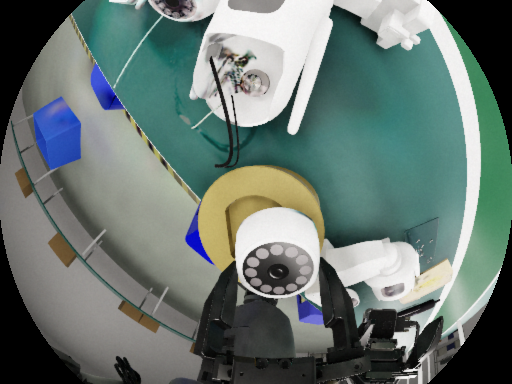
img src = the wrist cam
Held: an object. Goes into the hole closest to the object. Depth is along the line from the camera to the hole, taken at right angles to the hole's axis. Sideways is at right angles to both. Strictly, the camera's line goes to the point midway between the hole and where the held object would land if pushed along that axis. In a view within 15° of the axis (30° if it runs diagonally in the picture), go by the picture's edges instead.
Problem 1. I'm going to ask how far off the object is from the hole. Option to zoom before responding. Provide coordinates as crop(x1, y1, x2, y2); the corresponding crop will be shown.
crop(180, 160, 350, 330)
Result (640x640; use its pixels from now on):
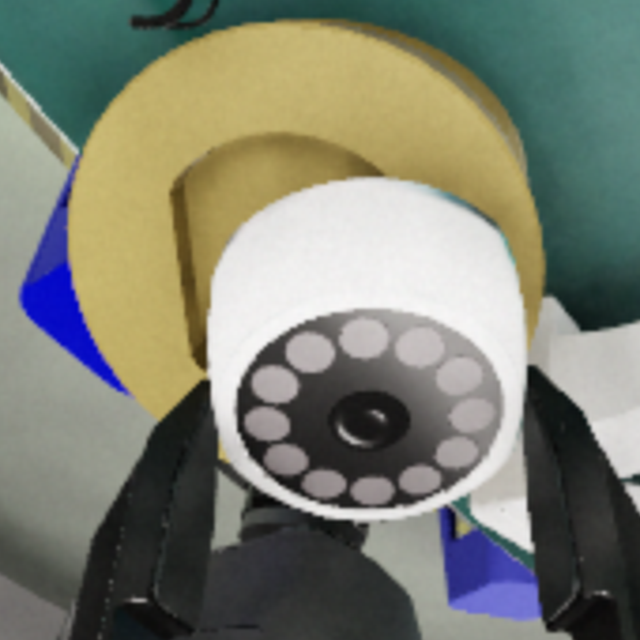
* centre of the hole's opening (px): x=284, y=281
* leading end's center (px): x=369, y=342
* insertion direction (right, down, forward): [0.26, -0.14, 0.96]
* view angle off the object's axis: 34°
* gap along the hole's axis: 27.1 mm
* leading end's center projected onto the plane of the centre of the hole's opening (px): x=383, y=297
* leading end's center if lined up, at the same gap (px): x=254, y=321
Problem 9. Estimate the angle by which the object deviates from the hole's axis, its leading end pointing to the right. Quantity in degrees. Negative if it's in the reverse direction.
-11
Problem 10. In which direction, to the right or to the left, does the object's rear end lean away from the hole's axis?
right
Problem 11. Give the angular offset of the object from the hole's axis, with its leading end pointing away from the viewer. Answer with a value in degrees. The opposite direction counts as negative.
-2
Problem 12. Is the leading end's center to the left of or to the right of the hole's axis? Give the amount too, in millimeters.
right, 26.3 mm
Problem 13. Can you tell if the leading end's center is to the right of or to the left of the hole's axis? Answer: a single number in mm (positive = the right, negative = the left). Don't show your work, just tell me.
26.3
